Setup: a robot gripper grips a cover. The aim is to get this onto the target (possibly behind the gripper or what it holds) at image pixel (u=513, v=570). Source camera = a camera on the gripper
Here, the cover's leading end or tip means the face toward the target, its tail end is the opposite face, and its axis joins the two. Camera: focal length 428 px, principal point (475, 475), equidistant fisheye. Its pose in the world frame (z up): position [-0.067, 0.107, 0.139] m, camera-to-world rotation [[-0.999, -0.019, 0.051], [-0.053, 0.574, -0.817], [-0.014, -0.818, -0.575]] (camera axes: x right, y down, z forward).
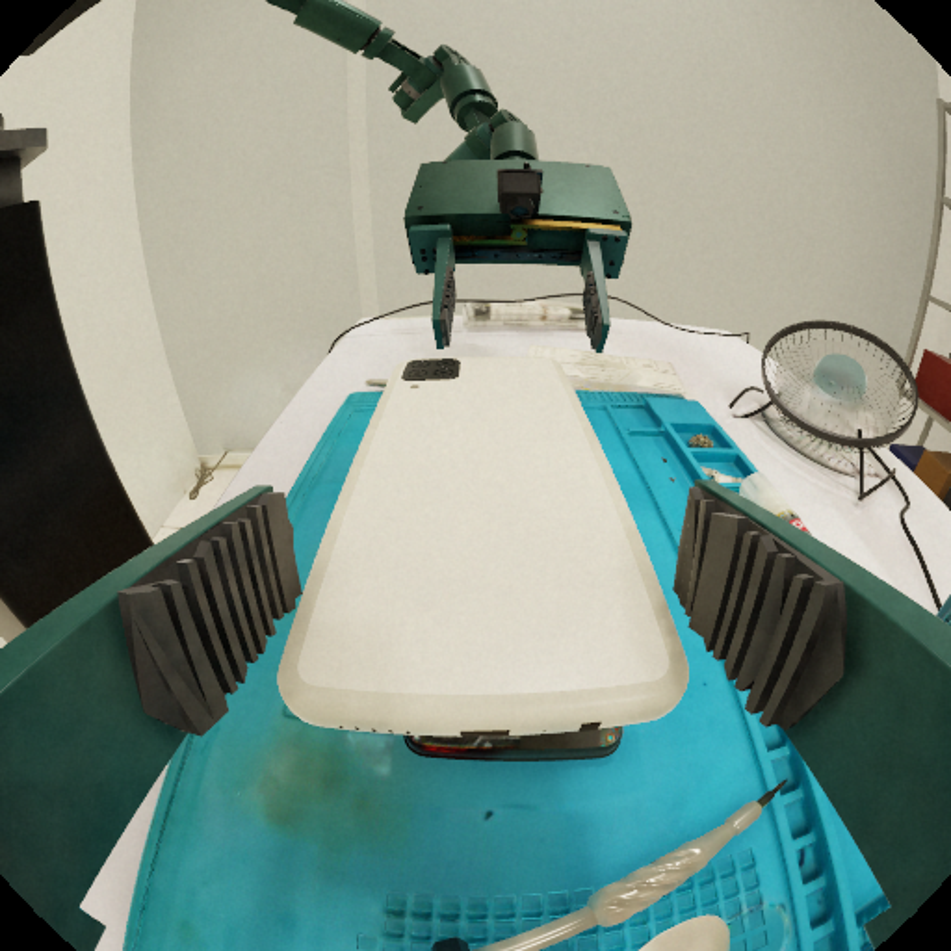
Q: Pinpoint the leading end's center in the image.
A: (479, 467)

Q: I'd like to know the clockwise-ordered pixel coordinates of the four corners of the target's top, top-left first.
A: (448, 464), (574, 466), (627, 747), (399, 745)

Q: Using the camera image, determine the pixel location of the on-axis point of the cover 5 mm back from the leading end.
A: (479, 454)

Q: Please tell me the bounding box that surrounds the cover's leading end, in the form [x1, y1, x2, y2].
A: [276, 370, 691, 723]

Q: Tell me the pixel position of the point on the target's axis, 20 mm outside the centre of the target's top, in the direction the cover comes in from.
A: (516, 537)

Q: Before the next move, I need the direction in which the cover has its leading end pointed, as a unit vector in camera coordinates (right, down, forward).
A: [0.01, 0.82, 0.58]

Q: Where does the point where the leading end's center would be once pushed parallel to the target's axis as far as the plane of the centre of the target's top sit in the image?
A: (481, 599)

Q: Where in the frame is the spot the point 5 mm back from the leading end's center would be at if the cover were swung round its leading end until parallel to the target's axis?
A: (479, 454)

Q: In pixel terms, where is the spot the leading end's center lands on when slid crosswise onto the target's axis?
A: (521, 441)

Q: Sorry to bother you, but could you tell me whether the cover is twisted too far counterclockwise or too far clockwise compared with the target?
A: Counterclockwise

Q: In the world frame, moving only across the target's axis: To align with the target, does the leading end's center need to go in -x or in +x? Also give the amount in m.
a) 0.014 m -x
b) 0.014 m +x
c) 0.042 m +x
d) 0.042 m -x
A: a

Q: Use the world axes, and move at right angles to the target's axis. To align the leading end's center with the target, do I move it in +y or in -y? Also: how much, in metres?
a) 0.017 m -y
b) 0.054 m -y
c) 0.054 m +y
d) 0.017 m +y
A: a

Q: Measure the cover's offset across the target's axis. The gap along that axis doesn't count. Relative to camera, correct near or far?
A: Far

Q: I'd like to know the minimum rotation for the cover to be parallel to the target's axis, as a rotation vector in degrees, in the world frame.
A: [0, 0, 0]

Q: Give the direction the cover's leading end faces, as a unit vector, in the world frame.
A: [0.00, 0.00, -1.00]

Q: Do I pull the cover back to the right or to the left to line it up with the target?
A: right

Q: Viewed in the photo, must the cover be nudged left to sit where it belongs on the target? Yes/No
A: No

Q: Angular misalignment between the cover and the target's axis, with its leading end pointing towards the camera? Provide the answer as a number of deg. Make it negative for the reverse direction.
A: 0

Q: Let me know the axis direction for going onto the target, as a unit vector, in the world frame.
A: [0.00, 0.00, -1.00]
